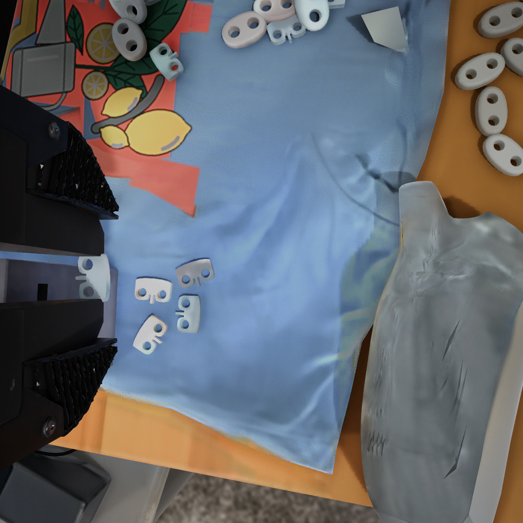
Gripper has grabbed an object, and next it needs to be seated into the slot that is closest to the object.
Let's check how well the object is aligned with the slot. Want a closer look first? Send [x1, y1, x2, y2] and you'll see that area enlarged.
[0, 160, 210, 370]
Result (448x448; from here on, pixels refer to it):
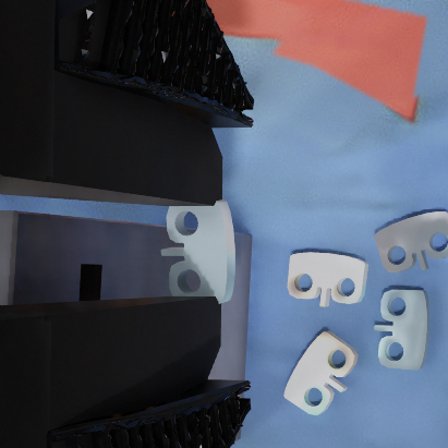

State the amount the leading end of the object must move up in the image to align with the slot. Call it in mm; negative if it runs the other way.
-14

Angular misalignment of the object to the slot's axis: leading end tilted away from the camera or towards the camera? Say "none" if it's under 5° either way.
none

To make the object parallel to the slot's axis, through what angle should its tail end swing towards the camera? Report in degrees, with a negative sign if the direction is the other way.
-1

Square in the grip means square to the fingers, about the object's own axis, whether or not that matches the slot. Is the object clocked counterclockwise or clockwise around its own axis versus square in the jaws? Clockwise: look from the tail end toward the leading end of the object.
counterclockwise

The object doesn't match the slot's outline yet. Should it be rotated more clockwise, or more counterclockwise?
It should be rotated more clockwise.

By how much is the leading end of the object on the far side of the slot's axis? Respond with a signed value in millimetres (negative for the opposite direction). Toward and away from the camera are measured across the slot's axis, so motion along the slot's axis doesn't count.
3

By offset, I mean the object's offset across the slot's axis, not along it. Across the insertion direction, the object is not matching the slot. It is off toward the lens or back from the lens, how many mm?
Back from the lens, 3 mm.

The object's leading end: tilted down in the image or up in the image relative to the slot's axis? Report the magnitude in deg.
down, 2°
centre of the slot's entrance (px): x=88, y=325
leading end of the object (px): x=165, y=251
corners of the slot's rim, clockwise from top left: x=81, y=263, x=102, y=264, x=95, y=385, x=73, y=389
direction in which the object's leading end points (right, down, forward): [-0.99, 0.00, 0.16]
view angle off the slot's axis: 60°
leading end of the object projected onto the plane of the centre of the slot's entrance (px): x=103, y=248
